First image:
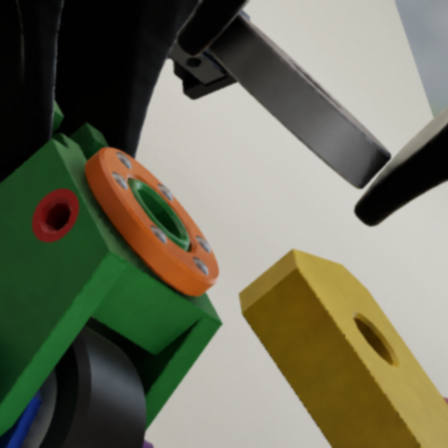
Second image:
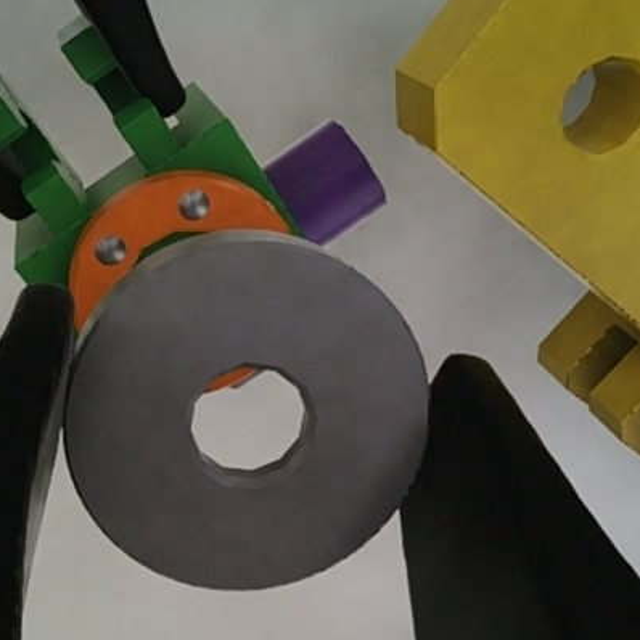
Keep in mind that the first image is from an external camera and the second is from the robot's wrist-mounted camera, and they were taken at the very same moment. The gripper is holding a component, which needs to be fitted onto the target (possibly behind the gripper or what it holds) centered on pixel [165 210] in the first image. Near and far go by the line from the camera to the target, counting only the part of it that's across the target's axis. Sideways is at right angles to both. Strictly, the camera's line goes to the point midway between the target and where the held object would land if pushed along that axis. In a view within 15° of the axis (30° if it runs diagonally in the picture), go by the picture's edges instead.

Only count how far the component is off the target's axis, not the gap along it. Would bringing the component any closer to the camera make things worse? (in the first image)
Yes

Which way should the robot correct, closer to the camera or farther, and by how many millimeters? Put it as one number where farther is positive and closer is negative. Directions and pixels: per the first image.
+1.4 mm

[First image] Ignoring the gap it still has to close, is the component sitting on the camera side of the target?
Yes

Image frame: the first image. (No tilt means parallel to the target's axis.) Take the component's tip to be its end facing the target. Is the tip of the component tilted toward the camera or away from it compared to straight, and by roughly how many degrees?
Toward the camera, 8°

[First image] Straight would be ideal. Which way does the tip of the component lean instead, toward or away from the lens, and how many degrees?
Toward the lens, 8°

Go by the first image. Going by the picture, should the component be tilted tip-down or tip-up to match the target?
tip-up

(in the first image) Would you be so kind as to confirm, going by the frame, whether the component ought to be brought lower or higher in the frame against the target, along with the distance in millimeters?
Higher, 1.6 mm

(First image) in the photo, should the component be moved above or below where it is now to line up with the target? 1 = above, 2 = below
1
